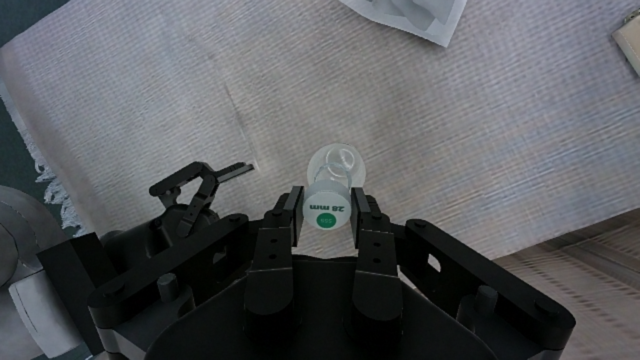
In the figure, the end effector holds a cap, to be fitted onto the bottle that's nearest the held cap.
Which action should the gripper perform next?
Swing the cap's back end 4° left and 23° toward the top of the picture, pivoting on its leading end. Move the cap 5 mm toward the top of the picture. Then slide it straight on.
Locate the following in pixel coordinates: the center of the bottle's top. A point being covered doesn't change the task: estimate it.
(331, 184)
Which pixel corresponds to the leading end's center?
(327, 199)
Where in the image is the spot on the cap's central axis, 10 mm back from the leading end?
(326, 208)
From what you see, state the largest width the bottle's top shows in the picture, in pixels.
33 px
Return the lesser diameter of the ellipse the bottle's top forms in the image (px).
32 px
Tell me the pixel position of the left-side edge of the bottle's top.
(314, 184)
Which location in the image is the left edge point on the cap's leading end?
(303, 199)
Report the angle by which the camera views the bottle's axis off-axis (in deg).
9°
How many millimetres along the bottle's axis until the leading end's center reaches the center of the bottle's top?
Hard to tell when looking along the axis: about 22 to 42 mm. A look from the side would help.
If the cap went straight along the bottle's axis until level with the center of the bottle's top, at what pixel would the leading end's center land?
(331, 190)
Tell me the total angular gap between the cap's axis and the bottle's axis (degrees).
23°
